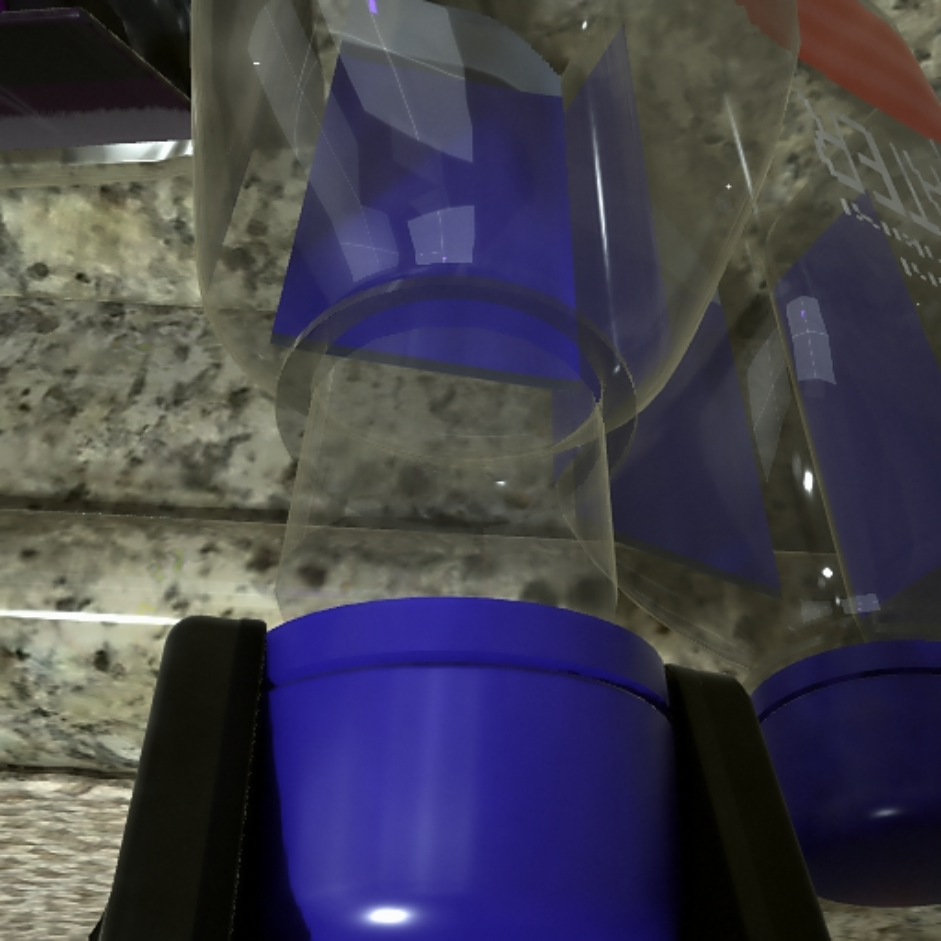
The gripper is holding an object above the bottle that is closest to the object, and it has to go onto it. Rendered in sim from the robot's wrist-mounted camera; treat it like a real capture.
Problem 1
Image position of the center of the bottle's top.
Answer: (446, 608)
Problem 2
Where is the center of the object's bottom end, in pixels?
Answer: (454, 679)
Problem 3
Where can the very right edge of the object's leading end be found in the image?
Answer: (661, 684)
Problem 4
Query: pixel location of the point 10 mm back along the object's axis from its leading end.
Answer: (451, 820)
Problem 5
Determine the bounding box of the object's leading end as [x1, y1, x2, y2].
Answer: [242, 596, 664, 737]
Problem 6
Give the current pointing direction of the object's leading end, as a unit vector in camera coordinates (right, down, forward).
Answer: [0.01, -0.86, 0.51]
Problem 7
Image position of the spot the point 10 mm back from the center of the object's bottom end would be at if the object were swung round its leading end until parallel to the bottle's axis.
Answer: (448, 812)
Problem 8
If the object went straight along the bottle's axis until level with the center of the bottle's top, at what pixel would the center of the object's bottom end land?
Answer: (457, 624)
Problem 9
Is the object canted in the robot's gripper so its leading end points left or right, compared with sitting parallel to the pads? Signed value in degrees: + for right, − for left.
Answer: -0.9
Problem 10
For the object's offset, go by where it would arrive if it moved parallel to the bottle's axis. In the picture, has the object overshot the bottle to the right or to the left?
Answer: It has overshot to the right.
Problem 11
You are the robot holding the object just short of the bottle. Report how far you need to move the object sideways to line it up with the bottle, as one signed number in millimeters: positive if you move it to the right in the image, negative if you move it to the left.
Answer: -1 mm
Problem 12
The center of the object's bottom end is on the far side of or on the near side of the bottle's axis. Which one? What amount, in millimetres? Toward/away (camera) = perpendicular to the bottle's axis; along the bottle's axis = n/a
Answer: far side, 2 mm
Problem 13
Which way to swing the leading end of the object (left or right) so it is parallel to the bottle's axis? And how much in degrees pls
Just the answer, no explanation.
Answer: right, 1.5 degrees
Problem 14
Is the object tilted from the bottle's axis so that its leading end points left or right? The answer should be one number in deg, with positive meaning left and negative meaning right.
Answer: 1.5
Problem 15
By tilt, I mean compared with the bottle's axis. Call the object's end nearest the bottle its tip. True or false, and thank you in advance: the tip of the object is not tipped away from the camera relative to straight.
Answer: True
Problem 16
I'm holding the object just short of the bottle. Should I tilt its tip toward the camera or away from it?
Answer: Away from the camera.
